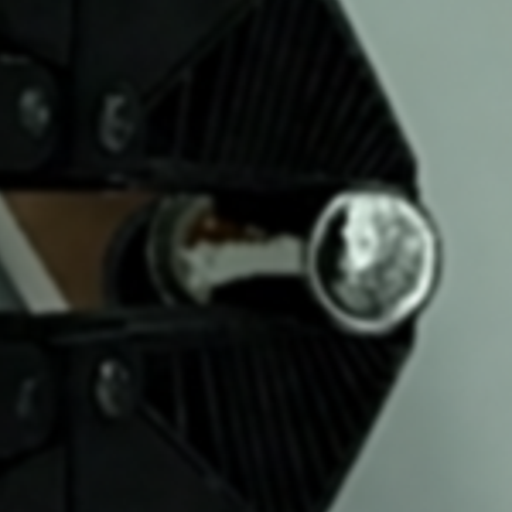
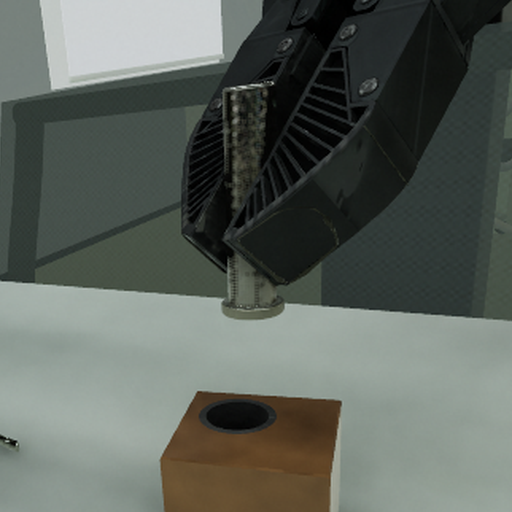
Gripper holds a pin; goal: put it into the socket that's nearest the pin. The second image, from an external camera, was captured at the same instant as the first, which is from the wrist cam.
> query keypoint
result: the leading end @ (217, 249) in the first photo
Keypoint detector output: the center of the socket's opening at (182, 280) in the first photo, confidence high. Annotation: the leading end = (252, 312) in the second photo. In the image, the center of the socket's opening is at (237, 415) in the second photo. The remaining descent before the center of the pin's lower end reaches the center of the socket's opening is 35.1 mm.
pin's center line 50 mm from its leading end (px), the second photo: (249, 137)
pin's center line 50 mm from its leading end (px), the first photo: (331, 256)
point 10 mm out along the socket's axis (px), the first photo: (199, 280)

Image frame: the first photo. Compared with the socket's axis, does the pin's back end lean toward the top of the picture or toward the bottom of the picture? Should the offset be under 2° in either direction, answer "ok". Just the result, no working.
ok

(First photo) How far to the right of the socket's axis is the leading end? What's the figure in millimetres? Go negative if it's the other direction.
-4.0

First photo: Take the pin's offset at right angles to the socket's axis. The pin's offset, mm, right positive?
-4.0 mm
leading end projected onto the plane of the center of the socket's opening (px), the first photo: (155, 251)

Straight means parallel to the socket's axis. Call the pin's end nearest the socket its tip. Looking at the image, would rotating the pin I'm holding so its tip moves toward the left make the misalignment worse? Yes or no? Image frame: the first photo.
No
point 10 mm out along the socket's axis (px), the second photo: (236, 387)
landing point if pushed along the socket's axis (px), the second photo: (255, 415)

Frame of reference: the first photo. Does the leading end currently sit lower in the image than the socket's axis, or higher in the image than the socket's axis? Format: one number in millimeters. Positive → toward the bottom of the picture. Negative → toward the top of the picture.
-4.0

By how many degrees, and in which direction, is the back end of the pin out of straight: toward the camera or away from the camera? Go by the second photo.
2°, away from the camera

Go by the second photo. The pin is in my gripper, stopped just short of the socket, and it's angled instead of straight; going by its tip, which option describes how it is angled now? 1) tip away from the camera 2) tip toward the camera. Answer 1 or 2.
2
